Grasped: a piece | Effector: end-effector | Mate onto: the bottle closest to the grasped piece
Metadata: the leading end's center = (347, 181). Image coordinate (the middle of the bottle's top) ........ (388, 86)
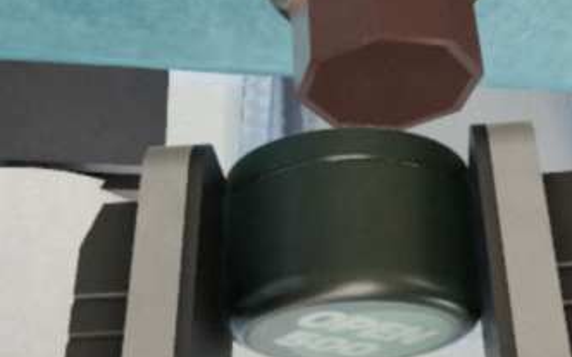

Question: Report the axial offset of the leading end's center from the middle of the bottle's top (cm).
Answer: 1.3 cm
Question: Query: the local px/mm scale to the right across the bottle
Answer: 7.7
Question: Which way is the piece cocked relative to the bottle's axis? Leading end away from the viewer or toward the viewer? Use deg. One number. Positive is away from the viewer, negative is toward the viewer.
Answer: -2.1
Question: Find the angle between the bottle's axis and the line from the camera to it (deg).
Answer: 58.6°
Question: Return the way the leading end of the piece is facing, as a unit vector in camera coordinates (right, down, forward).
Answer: [-0.05, -0.85, 0.52]
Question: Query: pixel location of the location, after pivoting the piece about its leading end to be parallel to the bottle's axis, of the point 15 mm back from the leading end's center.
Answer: (355, 299)
